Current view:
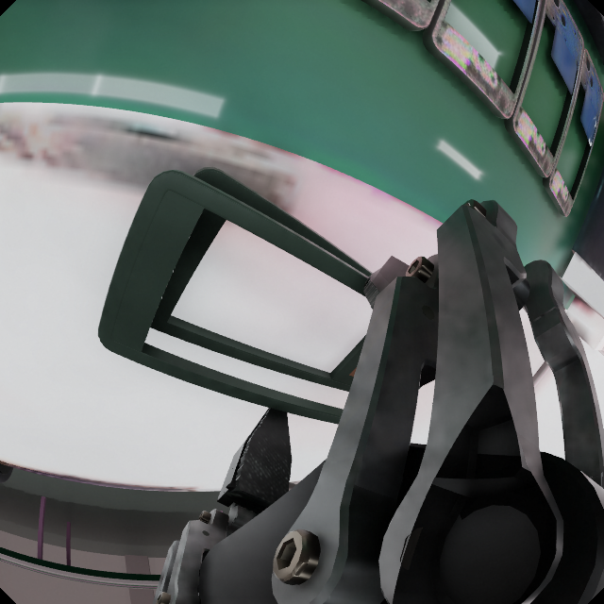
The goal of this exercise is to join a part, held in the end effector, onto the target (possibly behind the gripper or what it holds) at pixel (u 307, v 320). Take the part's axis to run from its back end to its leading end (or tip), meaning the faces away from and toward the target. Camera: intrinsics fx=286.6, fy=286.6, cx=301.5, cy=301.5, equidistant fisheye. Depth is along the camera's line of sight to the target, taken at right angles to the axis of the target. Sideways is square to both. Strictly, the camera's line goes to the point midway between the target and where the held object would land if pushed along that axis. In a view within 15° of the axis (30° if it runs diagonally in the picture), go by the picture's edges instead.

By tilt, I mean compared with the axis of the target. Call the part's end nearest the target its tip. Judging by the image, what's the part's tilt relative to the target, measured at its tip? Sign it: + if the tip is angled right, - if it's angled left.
1.7°

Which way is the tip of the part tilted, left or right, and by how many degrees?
Right, 1.7 degrees

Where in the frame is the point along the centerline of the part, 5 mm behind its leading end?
(306, 346)

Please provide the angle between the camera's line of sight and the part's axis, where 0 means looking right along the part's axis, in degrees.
37.4°

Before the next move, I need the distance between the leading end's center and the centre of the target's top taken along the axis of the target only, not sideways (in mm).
19.6 mm

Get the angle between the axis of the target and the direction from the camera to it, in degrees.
42.3°

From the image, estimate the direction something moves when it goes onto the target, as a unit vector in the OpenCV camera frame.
[-0.31, -0.54, 0.78]

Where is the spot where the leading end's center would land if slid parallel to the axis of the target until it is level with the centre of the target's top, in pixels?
(290, 314)

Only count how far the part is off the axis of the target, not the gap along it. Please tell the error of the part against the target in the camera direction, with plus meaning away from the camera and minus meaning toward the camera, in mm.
-8.5 mm

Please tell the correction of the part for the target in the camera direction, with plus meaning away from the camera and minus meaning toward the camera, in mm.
+8.5 mm

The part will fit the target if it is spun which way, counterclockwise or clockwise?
clockwise

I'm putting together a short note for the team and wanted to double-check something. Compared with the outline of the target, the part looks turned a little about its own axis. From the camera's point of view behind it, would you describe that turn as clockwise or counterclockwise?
Counterclockwise

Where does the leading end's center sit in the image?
(303, 339)

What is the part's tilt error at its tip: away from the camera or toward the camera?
The tip is off by 8.1° away from the camera.

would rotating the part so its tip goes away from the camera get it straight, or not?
no

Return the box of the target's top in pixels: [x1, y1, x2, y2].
[121, 158, 430, 395]

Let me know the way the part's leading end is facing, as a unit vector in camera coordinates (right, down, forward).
[-0.23, -0.45, 0.86]
